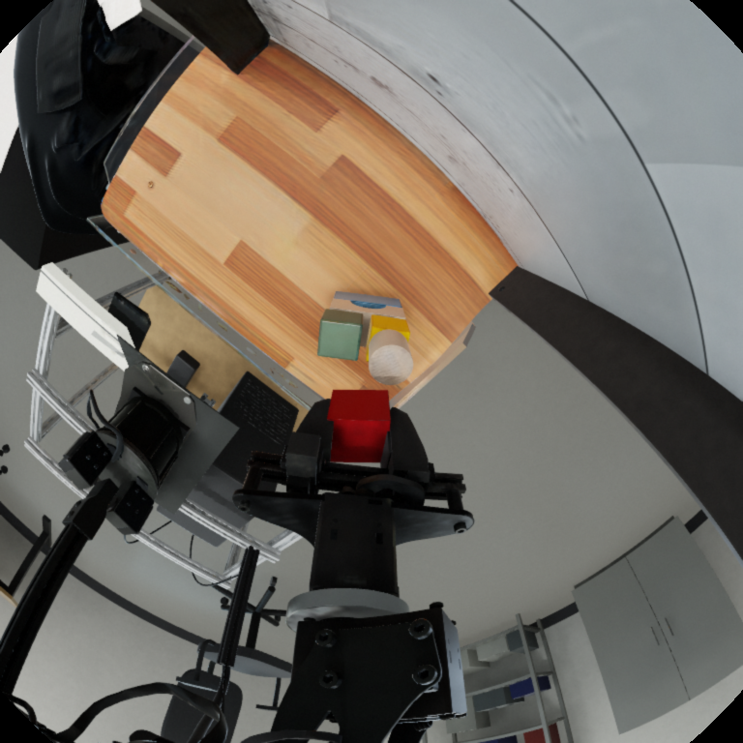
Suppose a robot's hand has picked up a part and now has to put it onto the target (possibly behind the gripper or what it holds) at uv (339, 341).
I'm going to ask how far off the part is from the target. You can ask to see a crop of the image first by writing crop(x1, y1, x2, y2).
crop(260, 250, 460, 450)
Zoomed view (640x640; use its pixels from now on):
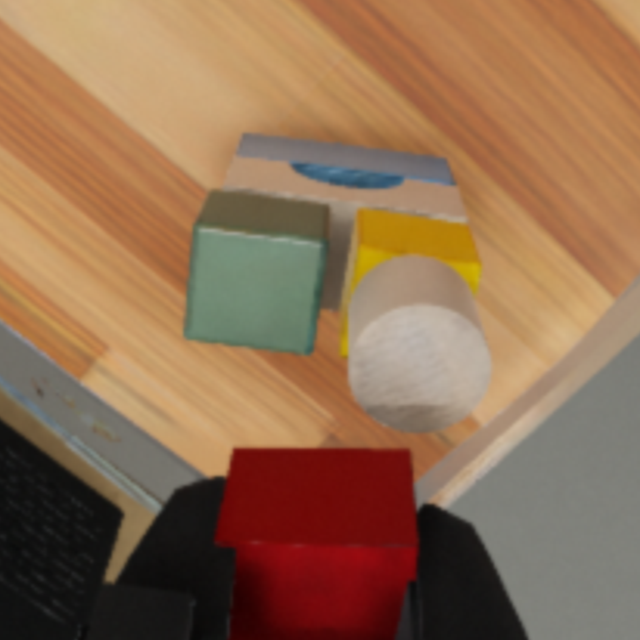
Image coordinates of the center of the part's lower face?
[322, 515]
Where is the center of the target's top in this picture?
[253, 292]
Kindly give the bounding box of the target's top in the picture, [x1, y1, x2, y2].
[182, 224, 329, 358]
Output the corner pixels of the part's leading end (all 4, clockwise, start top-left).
[232, 446], [411, 448], [405, 579], [240, 576]
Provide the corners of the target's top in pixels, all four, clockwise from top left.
[192, 224], [329, 241], [312, 358], [182, 342]
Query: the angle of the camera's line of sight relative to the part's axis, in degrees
34.0
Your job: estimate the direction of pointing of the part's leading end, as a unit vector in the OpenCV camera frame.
[0.00, -0.46, 0.89]
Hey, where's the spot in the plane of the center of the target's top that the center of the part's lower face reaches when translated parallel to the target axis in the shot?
[327, 365]
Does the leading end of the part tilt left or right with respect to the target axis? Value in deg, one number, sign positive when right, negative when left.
0.6
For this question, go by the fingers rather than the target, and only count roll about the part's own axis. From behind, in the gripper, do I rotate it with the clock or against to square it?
with
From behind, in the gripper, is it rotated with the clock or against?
against
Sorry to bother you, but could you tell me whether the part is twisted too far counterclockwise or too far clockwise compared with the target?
Counterclockwise
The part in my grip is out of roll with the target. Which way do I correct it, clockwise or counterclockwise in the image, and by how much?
Clockwise, by 7.7°.
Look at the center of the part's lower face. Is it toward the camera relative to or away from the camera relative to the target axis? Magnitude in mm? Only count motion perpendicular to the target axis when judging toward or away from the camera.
16.0 mm away
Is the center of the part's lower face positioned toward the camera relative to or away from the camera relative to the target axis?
Away
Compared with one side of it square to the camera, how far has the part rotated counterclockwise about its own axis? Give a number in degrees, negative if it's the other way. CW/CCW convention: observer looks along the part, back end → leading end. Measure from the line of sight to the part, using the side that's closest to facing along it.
2.8
